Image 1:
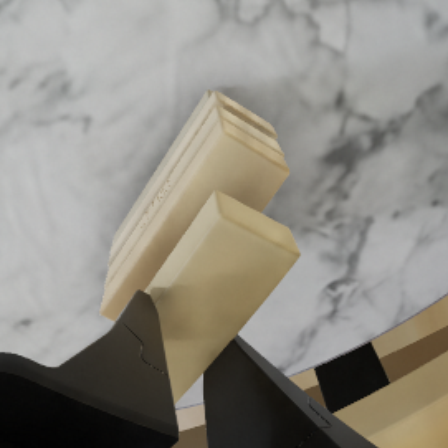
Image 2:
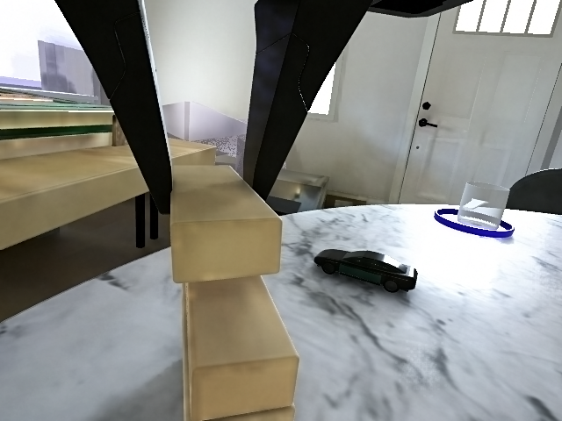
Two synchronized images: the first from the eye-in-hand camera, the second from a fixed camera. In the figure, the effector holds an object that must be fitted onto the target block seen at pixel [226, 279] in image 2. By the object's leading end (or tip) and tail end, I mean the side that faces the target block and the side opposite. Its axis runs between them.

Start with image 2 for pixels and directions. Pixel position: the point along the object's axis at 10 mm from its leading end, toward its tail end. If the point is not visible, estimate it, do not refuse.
[211, 196]

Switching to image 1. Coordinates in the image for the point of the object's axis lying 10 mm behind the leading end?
[180, 331]

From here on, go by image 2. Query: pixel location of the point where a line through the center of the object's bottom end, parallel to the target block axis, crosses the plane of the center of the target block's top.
[210, 262]

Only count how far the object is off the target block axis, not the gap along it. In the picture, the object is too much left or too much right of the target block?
Too much left

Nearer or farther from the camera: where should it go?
nearer

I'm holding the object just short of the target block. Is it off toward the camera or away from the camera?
It's off away from the camera.

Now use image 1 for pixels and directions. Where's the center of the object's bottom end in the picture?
[179, 309]

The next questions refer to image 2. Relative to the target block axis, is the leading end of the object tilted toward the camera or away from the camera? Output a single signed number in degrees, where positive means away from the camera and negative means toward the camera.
-1

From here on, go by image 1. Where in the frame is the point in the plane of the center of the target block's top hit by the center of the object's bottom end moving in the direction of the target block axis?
[179, 284]

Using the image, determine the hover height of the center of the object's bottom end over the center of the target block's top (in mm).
13.3

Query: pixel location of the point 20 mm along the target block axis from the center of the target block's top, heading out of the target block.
[190, 286]

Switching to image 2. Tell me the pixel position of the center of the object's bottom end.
[211, 225]

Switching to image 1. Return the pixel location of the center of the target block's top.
[189, 250]

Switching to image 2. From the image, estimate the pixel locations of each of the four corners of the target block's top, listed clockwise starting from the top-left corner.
[184, 235], [243, 234], [303, 357], [190, 372]

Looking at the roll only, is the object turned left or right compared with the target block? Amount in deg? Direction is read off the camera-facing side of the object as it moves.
1° right

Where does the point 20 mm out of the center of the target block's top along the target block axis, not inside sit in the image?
[230, 218]
